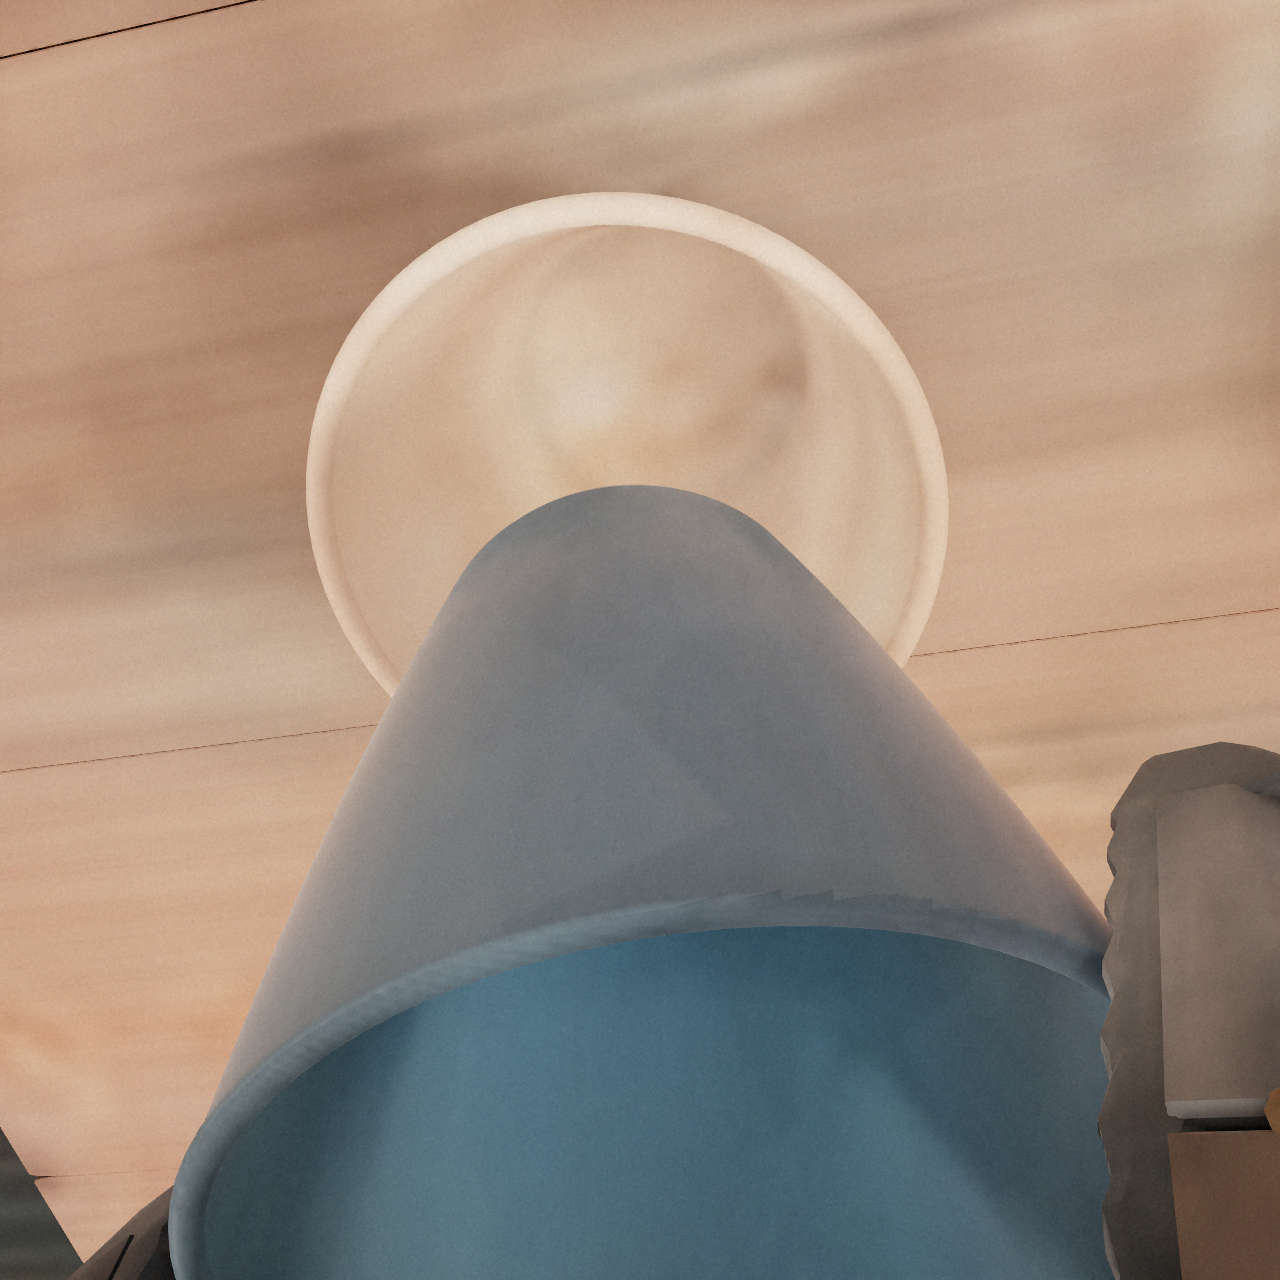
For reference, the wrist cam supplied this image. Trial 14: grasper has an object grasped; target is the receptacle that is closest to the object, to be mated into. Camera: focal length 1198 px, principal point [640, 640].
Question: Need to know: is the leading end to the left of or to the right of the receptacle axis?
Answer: Right

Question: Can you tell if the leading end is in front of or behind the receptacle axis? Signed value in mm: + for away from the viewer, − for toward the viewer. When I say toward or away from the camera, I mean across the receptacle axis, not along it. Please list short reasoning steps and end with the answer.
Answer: Leading end at [627, 637], receptacle at [620, 541]
Gap along the axis ≈ 10.4 mm
Pushed straight in, it lands at [634, 603]
Its miss has a component of 57.6 px away from the viewer
Scale that way ≈ 6.48 px/mm
Offset = 57.6 / 6.48 = 8.9 mm
Answer: 8.9

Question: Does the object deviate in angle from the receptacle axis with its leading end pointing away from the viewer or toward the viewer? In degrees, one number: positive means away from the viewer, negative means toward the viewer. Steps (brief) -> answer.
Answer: Leading end at [627, 637]
50 mm back along its center line: [668, 931]
If it were straight, that would be at [581, 875]
The difference has a component of 45.0 px away from the viewer
At about 7.89 px/mm, that's 45.0 / 7.89 = 5.7 mm
Its rear end leans asin(5.7 / 50) = 7° that way, so its leading end points toward the viewer
Answer: -7

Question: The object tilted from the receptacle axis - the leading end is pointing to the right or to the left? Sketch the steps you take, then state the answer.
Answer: Leading end at [627, 637]
50 mm back along its center line: [668, 931]
If it were straight, that would be at [581, 875]
The difference has a component of 98.9 px to the right
At about 10.11 px/mm, that's 98.9 / 10.11 = 9.8 mm
Its rear end leans asin(9.8 / 50) = 11° that way, so its leading end points to the left
Answer: Left

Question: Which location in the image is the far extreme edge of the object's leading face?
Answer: [594, 770]

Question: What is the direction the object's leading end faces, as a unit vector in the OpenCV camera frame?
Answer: [-0.09, -0.59, 0.80]

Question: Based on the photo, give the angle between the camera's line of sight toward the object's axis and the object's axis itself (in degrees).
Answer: 37

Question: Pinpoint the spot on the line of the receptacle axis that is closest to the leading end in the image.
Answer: [613, 572]
